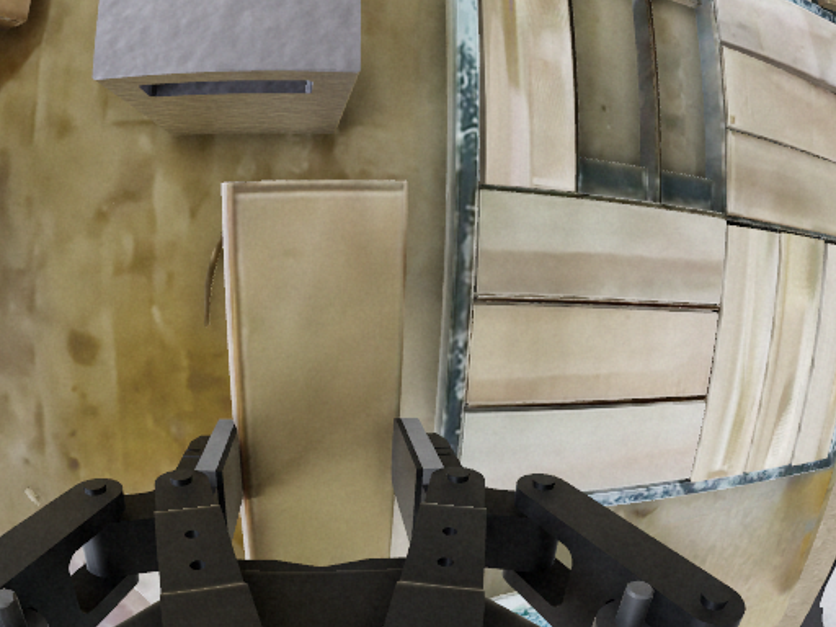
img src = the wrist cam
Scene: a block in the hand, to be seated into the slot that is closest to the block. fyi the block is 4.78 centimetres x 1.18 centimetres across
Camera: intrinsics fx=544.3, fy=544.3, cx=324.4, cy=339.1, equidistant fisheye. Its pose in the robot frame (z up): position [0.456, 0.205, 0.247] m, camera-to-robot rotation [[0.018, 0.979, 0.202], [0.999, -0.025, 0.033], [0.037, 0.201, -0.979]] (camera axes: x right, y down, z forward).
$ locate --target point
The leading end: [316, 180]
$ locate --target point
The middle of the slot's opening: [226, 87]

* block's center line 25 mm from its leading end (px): [316, 275]
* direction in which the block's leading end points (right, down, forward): [0.00, -0.96, -0.30]
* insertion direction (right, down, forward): [0.02, -0.98, -0.20]
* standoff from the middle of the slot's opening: 31.0 mm
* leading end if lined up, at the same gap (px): [224, 186]
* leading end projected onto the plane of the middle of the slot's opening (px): [318, 65]
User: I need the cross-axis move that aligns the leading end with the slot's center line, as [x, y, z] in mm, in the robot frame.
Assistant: [-0.9, -27.2, -22.7]
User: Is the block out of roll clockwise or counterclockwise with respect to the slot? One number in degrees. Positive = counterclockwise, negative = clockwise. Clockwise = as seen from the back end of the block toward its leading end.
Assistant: -16
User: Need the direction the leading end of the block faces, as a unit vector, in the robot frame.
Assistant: [-1.00, 0.01, 0.10]
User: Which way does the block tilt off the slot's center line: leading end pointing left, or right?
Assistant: left
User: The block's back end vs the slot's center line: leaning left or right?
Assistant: right
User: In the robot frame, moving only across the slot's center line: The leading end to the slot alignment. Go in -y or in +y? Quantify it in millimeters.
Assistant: 27.2 mm -y
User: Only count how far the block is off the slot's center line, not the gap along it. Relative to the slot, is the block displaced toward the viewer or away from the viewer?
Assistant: Toward the viewer
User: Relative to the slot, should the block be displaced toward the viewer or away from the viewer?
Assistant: Away from the viewer
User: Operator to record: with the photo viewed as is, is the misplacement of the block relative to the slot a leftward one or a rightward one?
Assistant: Rightward
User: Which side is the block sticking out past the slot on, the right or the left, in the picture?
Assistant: right
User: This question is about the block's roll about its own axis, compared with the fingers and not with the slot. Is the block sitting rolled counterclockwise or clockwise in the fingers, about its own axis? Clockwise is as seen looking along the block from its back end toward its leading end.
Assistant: clockwise
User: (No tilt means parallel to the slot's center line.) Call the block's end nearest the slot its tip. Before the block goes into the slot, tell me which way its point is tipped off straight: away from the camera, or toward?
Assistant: Toward
